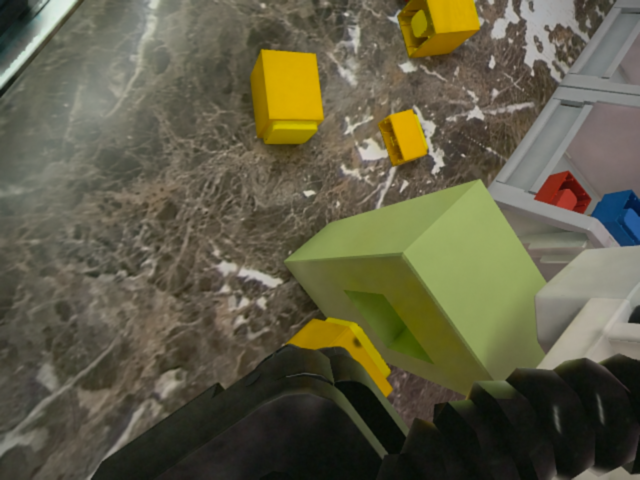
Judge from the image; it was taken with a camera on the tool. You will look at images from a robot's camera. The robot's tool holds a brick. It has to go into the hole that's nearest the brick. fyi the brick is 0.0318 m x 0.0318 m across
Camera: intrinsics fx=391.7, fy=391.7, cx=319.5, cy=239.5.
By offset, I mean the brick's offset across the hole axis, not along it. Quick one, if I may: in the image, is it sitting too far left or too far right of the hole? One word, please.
left

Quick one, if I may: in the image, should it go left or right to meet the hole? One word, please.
right

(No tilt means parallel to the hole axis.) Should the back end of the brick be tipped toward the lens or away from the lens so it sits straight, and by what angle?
Away from the lens, 4°

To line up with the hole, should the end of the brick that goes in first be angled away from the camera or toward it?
toward

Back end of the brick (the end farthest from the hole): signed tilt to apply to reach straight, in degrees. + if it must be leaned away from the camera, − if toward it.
4°
